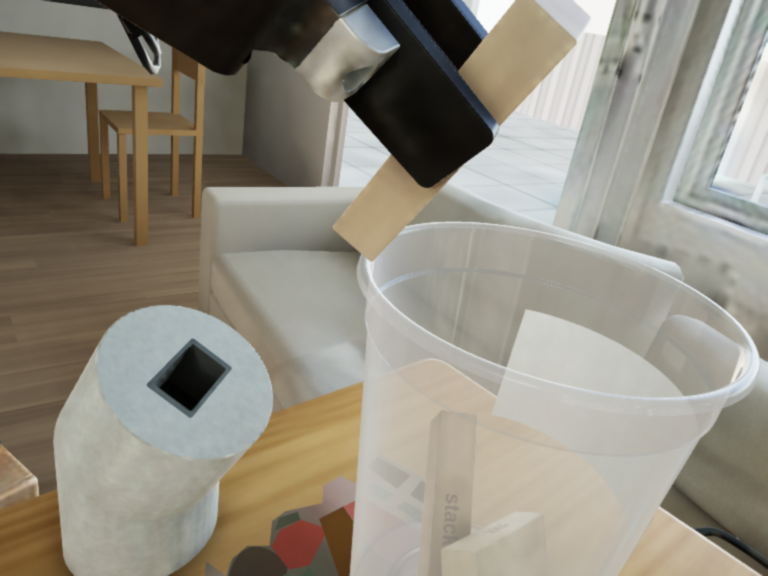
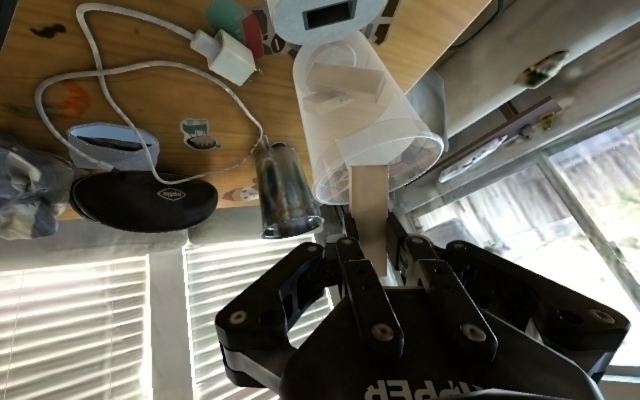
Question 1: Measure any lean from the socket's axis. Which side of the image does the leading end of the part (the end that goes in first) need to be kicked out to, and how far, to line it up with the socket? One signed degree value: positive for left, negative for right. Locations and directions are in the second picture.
10°

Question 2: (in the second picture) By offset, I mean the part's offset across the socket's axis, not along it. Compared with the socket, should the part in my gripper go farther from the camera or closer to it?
It should go closer to the camera.

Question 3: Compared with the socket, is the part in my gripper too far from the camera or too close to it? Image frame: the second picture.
It's too far from the camera.

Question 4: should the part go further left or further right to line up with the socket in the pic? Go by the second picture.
further left

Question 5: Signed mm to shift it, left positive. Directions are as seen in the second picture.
6.4 mm

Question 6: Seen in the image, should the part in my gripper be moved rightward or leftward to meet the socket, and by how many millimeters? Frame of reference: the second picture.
Leftward, 6.4 mm
